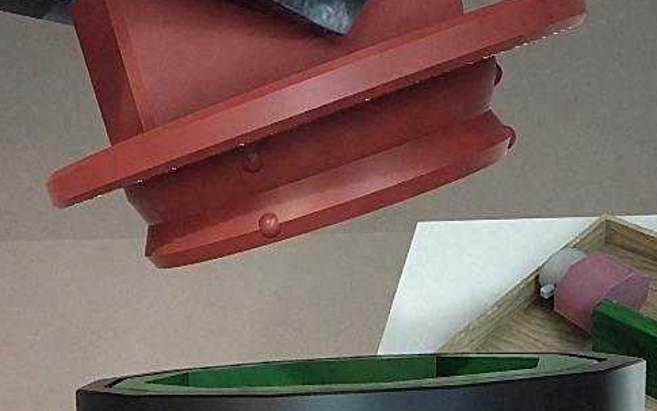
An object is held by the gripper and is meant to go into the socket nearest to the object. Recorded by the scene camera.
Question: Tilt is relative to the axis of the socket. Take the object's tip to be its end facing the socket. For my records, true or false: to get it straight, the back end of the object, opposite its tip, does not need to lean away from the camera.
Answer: False
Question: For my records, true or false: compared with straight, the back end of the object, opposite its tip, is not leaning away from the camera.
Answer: True
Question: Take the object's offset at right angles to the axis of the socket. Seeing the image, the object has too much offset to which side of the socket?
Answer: The left
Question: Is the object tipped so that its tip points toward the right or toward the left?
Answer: Its tip points toward the right.
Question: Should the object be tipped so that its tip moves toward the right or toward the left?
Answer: Its tip should move toward the left.
